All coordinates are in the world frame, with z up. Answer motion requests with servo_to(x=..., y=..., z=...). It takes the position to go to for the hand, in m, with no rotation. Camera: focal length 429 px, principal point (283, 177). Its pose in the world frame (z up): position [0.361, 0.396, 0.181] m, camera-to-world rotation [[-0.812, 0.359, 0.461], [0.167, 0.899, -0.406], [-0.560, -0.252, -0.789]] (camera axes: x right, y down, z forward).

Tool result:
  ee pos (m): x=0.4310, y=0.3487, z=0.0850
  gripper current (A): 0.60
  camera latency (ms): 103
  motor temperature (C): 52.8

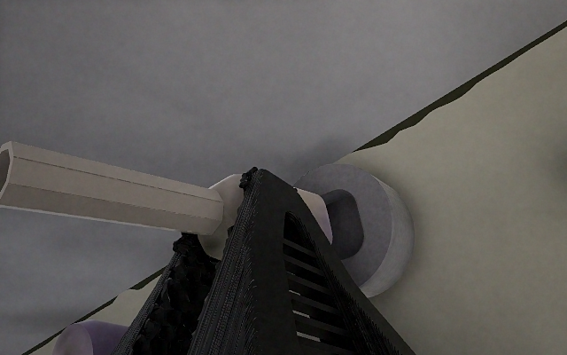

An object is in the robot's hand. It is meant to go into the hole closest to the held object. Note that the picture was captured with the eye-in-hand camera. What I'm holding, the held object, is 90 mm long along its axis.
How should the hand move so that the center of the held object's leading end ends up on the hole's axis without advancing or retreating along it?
servo_to(x=0.4243, y=0.3491, z=0.0850)
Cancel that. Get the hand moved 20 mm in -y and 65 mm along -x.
servo_to(x=0.3660, y=0.3287, z=0.0850)
